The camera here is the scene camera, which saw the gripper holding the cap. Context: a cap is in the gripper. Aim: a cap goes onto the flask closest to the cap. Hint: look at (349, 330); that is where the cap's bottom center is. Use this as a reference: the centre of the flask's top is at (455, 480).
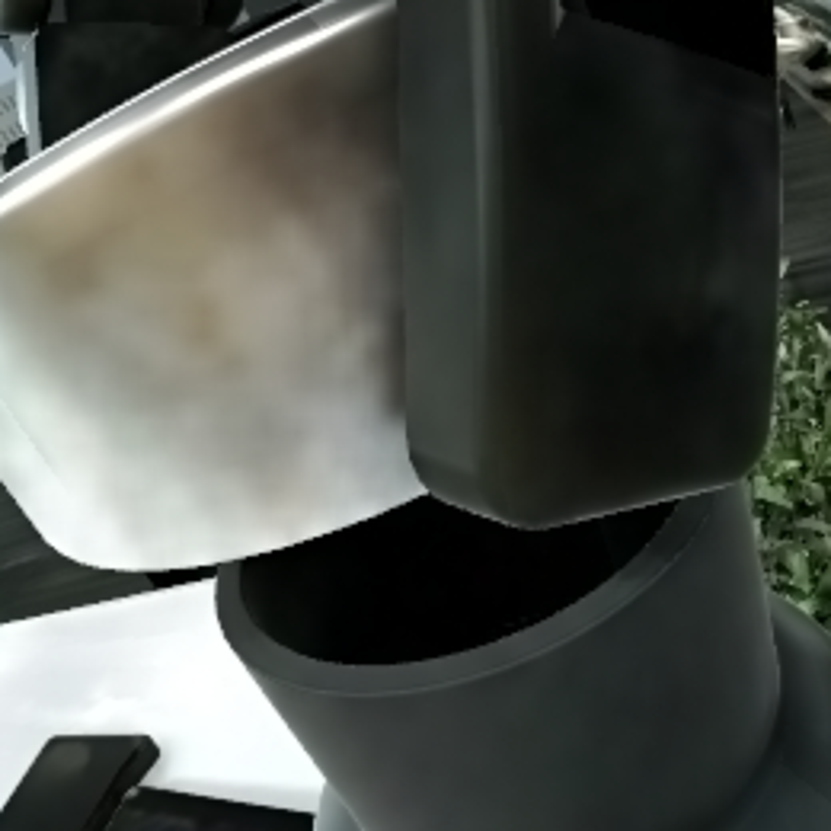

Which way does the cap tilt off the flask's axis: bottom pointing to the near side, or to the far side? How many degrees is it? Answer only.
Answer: 0 deg
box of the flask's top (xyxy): [213, 334, 731, 694]
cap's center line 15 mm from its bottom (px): (259, 159)
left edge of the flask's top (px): (209, 597)
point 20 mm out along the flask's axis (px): (355, 278)
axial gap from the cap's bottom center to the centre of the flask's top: 16.7 mm
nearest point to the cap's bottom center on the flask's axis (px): (374, 314)
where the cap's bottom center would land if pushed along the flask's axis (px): (433, 496)
